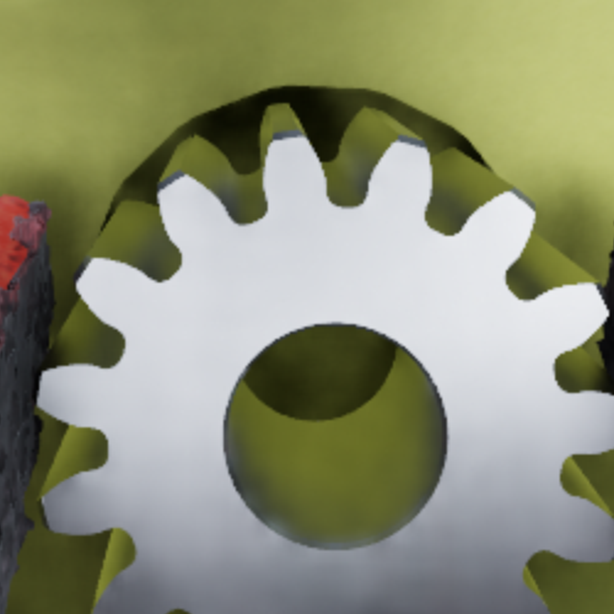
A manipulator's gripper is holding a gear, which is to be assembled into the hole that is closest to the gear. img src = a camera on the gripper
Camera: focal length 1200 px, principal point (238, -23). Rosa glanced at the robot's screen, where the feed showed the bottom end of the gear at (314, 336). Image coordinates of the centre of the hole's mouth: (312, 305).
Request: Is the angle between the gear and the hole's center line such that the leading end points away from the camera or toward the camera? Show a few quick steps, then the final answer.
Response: If it were straight, the gear would be seen about 27° from end-on
It's seen about 15° from end-on
Its rear end leans 27 - 15 = 12° toward the camera, so its leading end points away from the camera
Final answer: Away
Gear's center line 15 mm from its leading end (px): (325, 388)
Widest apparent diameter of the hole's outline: 453 px
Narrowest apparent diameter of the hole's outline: 423 px
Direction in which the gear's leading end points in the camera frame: [0.01, 0.03, 1.00]
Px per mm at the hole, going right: 10.6
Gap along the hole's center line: 5.2 mm
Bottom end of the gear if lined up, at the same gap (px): (317, 330)
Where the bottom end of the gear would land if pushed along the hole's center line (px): (309, 310)
